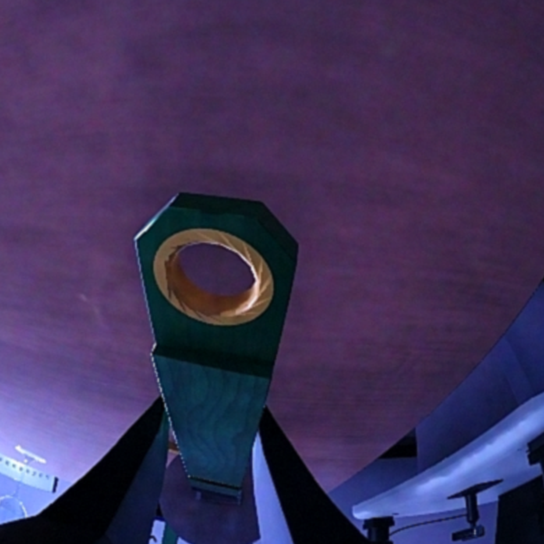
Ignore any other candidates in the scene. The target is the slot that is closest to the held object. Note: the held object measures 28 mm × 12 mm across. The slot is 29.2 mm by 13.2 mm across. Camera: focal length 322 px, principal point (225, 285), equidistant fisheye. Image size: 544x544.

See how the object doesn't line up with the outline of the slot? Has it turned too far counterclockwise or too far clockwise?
clockwise
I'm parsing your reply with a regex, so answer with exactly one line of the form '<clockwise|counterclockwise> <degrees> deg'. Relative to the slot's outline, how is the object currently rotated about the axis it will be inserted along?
clockwise 5 deg
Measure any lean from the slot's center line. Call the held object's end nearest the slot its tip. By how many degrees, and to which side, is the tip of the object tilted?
6° to the left
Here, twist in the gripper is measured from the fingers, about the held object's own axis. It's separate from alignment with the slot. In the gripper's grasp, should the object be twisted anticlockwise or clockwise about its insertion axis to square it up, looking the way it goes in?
Anticlockwise
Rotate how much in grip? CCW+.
+10°
